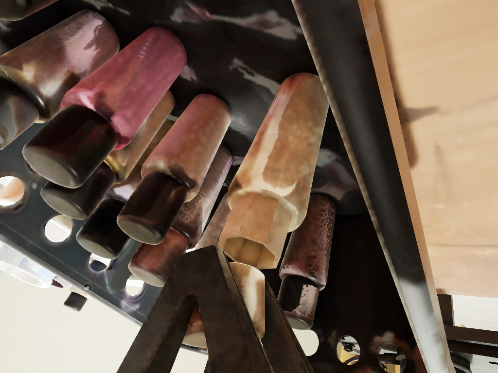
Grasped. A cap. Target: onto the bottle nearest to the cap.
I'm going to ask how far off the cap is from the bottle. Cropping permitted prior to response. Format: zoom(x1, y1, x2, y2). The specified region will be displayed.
zoom(180, 190, 330, 340)
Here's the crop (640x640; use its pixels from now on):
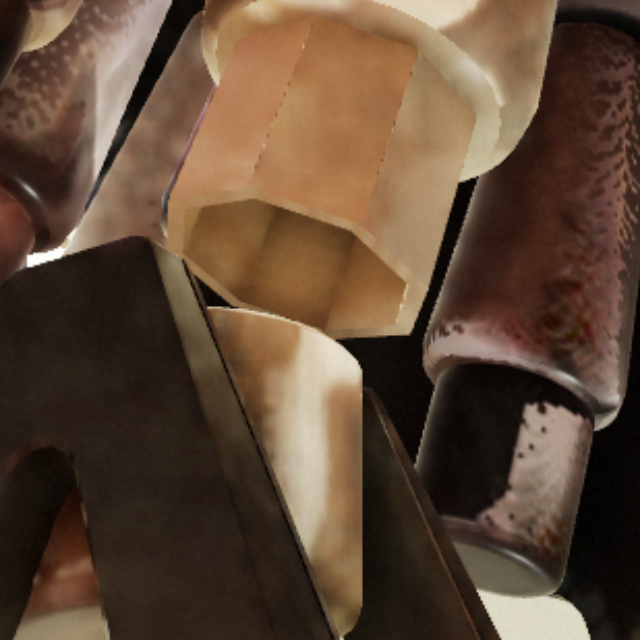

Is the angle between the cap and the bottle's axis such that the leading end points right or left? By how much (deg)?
Left, 18 degrees

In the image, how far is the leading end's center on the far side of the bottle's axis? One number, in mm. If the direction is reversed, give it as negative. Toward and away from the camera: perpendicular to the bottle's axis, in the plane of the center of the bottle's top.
7.2

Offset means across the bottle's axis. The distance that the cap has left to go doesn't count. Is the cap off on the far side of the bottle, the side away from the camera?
Yes

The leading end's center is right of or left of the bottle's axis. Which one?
Left
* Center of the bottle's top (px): [291, 268]
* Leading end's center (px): [190, 369]
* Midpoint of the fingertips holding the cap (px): [211, 339]
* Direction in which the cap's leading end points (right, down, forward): [-0.01, -0.79, 0.62]
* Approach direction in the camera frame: [0.31, -0.74, 0.60]
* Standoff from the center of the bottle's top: 7.9 mm
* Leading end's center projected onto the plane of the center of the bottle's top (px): [223, 283]
